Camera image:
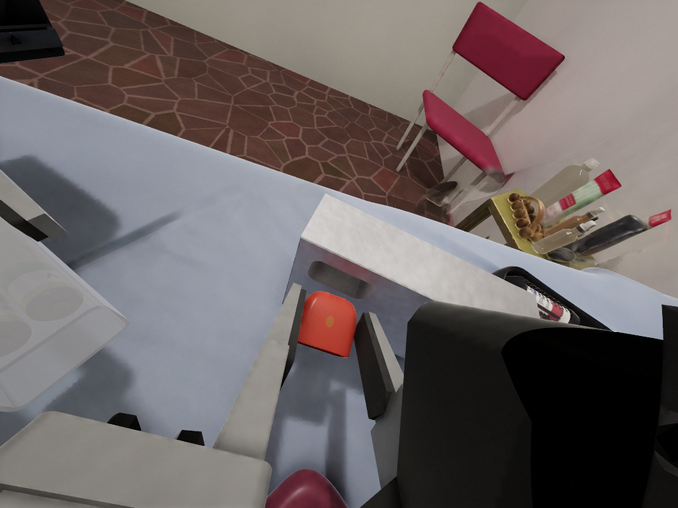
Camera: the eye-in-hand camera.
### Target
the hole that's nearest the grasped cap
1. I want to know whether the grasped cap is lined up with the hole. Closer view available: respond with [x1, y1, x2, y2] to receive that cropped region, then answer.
[280, 240, 420, 380]
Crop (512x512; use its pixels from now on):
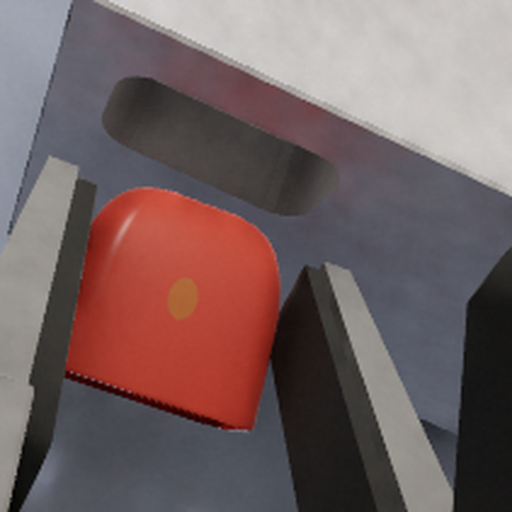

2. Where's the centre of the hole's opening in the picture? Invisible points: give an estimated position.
[216, 151]

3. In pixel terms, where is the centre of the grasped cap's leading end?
[196, 208]

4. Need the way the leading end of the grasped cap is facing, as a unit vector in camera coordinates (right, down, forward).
[0.27, -0.85, 0.44]

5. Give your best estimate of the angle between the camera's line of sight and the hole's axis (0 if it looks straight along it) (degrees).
62°

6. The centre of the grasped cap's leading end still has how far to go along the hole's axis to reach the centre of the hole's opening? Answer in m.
0.0072 m

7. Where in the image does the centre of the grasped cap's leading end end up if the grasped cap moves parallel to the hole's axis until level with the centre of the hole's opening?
[212, 165]

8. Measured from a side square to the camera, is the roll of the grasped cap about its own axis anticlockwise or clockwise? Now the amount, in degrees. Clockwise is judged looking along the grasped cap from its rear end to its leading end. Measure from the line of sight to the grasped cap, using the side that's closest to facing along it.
Clockwise, 12°

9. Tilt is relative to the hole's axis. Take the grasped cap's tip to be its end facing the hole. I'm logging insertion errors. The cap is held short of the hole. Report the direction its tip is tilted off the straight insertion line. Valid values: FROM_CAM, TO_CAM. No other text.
TO_CAM

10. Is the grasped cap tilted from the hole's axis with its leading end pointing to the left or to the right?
Left

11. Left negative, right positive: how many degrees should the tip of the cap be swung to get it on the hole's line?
4°

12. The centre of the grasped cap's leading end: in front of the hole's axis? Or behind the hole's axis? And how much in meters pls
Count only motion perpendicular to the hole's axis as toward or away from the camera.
Behind, 0.0044 m

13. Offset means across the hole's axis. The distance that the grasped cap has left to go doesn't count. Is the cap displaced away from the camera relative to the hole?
Yes

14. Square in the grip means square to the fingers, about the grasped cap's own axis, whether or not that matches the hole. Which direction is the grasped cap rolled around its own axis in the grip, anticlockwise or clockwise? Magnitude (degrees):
Anticlockwise, 2°

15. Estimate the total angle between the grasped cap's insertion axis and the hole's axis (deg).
9°

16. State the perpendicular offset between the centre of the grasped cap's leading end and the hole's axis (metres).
0.0044 m
